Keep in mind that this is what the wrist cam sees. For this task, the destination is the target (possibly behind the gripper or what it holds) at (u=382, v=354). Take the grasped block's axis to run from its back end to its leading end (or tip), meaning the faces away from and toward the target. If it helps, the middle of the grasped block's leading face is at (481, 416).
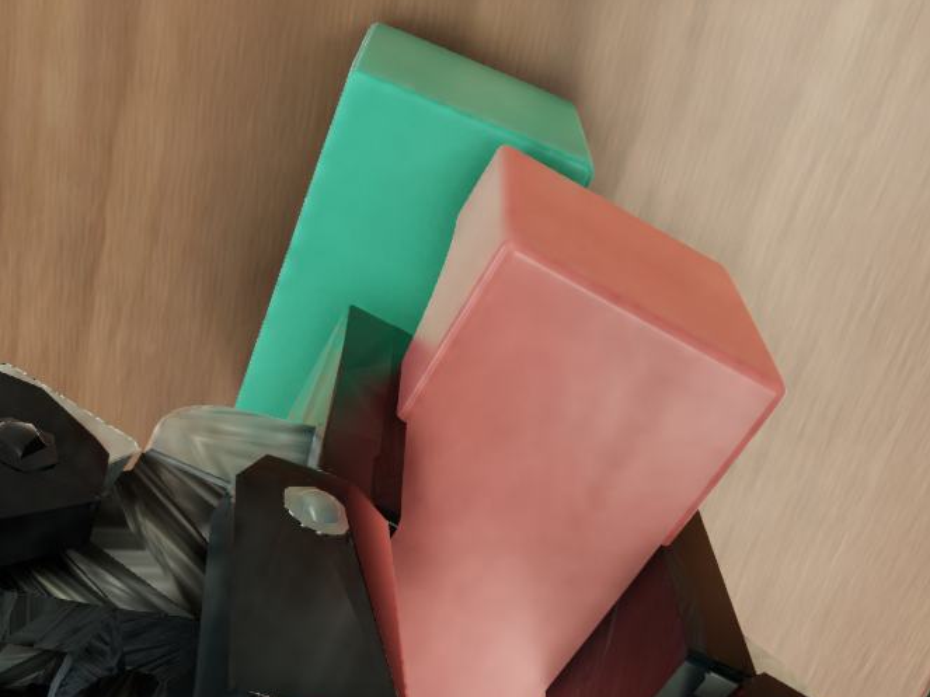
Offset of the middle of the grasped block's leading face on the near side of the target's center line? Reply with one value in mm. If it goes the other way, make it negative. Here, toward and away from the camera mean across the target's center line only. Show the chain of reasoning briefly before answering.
Leading end at (481, 416), target at (382, 354)
Gap along the axis ≈ 3.2 mm
Pushed straight on, it lands at (480, 402)
Its miss has a component of 42.8 px to the far side
Scale that way ≈ 7.45 px/mm
Offset = 42.8 / 7.45 = 5.7 mm
Answer: -5.7
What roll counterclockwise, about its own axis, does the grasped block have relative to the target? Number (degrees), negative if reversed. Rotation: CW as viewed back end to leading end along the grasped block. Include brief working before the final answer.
Across its leading end, its midline runs from (370, 361) to (585, 467)
Matched to the target, that would run from (363, 375) to (593, 454)
So it's rolled about 8° clockwise
Answer: -8
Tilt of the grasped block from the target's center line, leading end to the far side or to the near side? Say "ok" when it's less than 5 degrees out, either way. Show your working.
Leading end at (481, 416)
20 mm back along its center line: (481, 514)
If it were straight, that would be at (483, 513)
The difference has a component of 0.6 px to the far side
At about 8.11 px/mm, that's 0.6 / 8.11 = 0.1 mm
Its back end leans asin(0.1 / 20) = 0° that way
Answer: ok
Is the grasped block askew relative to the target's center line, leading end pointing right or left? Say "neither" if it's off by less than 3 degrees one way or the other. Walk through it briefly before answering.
Leading end at (481, 416)
20 mm back along its center line: (481, 514)
If it were straight, that would be at (483, 513)
The difference has a component of 1.5 px left
At about 9.8 px/mm, that's 1.5 / 9.8 = 0.2 mm
Its back end leans asin(0.2 / 20) = 1° that way, so its leading end points right
Answer: neither
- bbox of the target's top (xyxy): [195, 67, 600, 578]
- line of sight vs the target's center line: 27 degrees
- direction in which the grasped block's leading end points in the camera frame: [-0.02, -0.48, 0.87]
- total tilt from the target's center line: 0 degrees
